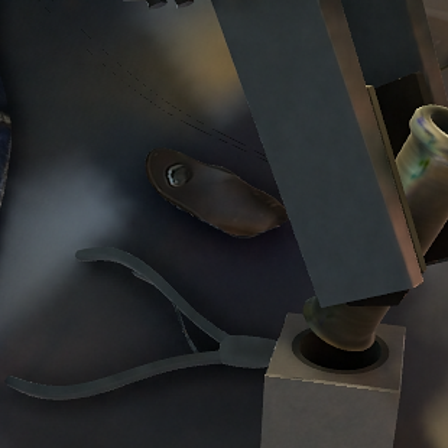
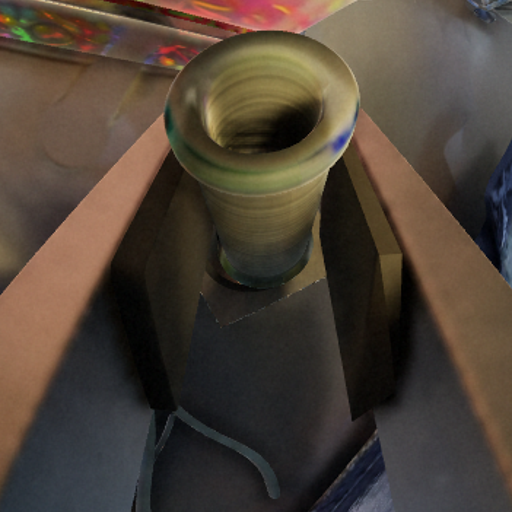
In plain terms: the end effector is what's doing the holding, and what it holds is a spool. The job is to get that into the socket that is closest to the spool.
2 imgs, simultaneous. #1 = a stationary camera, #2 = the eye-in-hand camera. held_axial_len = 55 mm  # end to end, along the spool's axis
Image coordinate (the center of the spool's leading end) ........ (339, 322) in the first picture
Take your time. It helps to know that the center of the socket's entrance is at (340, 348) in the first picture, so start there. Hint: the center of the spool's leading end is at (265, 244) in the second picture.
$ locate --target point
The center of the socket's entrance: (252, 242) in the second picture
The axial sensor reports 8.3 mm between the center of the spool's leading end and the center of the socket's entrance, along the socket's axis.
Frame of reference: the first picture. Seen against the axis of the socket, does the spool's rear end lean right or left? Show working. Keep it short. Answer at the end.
Leading end at (339, 322)
50 mm back along its center line: (441, 142)
If it were straight, that would be at (359, 112)
The difference has a component of 83.6 px right
At about 4.82 px/mm, that's 83.6 / 4.82 = 17.3 mm
Its rear end leans asin(17.3 / 50) = 20° that way, so its leading end points left
So: Right
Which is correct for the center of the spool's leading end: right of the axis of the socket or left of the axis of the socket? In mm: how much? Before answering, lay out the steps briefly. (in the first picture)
Leading end at (339, 322), socket at (340, 348)
Gap along the axis ≈ 8.3 mm
Pushed straight in, it lands at (336, 352)
Its miss has a component of 3.5 px left
Scale that way ≈ 4.1 px/mm
Offset = 3.5 / 4.1 = 0.9 mm
So: Left, 0.9 mm
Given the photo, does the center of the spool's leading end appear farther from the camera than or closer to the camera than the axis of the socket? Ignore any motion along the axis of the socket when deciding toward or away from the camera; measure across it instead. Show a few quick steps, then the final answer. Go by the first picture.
Leading end at (339, 322), socket at (340, 348)
Gap along the axis ≈ 8.3 mm
Pushed straight in, it lands at (336, 352)
Its miss has a component of 5.2 px closer to the camera
Scale that way ≈ 1.9 px/mm
Offset = 5.2 / 1.9 = 2.7 mm
So: Closer
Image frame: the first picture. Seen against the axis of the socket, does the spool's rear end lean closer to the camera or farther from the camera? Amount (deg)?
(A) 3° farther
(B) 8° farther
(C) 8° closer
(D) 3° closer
C
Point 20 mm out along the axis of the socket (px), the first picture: (347, 273)
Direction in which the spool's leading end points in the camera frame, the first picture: [-0.37, 0.73, 0.58]
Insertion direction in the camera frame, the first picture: [-0.04, 0.88, 0.47]
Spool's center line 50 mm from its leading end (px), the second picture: (251, 136)
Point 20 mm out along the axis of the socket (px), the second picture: (252, 256)
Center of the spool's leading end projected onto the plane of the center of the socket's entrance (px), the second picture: (264, 239)
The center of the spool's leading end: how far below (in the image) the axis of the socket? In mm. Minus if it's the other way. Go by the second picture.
-0.6
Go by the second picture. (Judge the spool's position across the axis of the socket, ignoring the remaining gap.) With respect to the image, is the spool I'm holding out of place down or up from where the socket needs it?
up
